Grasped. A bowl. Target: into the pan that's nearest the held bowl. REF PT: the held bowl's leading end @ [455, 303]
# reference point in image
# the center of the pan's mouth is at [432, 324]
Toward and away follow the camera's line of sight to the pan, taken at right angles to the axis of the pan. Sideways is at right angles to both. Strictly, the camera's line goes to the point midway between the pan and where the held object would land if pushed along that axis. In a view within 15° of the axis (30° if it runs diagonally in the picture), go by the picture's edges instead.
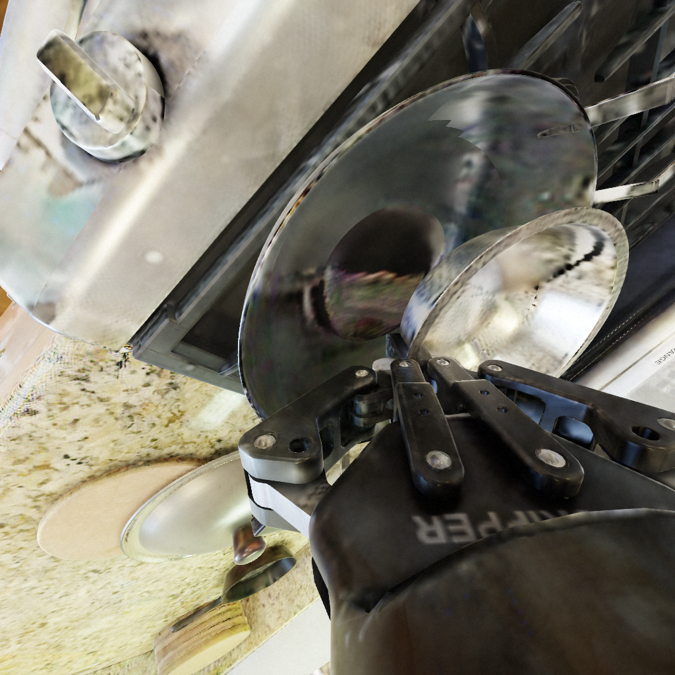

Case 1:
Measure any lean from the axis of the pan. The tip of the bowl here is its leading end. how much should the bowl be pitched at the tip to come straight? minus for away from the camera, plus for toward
+9°
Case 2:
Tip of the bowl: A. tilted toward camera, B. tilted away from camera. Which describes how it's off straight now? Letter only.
B
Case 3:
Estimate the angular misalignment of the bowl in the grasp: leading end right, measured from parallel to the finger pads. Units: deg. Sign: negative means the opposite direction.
-19
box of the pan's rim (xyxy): [242, 79, 584, 445]
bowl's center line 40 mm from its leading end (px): [502, 336]
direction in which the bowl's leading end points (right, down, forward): [-0.34, -0.55, 0.77]
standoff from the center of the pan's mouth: 5.5 mm
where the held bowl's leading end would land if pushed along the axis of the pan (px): [449, 299]
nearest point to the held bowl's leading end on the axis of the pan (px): [437, 328]
